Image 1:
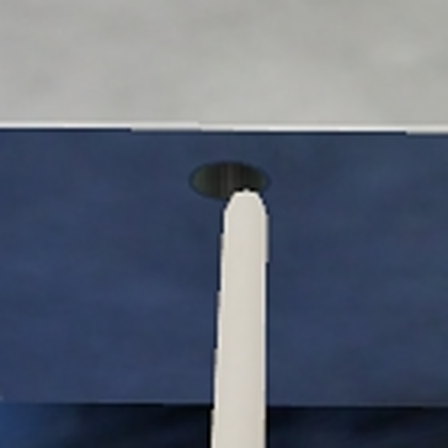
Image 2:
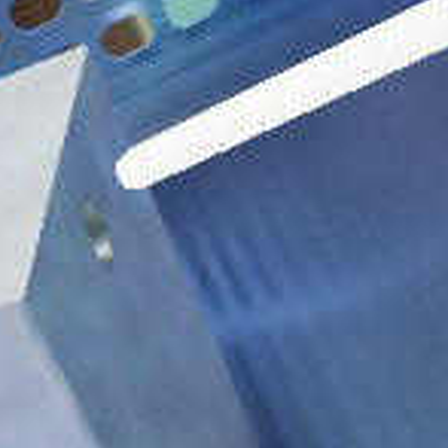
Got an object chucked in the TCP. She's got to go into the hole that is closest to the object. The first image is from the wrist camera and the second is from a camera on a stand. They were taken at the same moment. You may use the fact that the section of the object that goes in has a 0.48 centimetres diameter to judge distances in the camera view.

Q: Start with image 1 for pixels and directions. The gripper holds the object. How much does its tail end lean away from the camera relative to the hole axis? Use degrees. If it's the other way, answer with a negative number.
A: -6

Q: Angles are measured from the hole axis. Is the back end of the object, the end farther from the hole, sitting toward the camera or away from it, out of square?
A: Toward the camera

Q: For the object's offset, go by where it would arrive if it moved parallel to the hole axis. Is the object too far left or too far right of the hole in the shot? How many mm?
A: Right, 1.9 mm

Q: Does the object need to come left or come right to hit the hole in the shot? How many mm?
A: Left, 1.9 mm

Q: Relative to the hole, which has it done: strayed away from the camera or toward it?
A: toward
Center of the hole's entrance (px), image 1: [229, 181]
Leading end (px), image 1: [246, 199]
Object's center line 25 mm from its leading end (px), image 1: [238, 419]
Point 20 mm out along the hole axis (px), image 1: [224, 354]
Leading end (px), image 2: [122, 175]
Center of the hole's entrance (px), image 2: [98, 234]
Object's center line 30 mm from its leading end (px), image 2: [367, 57]
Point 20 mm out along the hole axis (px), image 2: [260, 178]
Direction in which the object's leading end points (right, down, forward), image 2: [-0.84, 0.36, 0.40]
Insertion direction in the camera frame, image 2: [-0.90, 0.28, 0.34]
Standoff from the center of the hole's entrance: 5.1 mm
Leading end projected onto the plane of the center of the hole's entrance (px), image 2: [82, 190]
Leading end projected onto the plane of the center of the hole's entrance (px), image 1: [247, 158]
